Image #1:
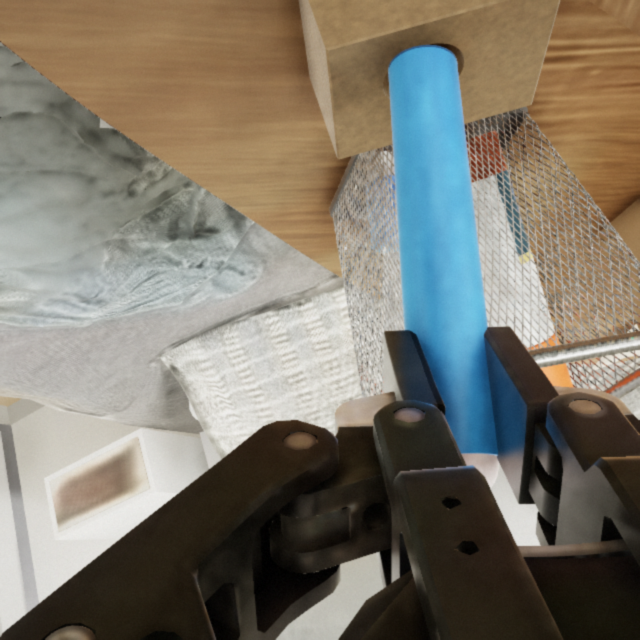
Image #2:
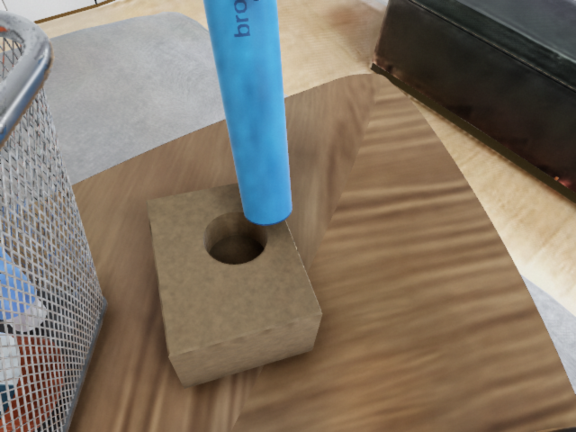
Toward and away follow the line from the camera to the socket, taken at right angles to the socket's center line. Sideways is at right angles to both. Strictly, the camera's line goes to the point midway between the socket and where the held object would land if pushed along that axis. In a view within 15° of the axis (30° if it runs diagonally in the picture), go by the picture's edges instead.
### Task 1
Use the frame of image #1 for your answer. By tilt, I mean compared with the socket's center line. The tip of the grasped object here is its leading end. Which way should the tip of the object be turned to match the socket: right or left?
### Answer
Left
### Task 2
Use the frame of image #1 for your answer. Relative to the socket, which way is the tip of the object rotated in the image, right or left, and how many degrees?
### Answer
Right, 14.3 degrees
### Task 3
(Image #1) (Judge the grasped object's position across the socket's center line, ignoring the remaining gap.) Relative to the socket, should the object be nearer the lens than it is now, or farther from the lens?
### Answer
Farther
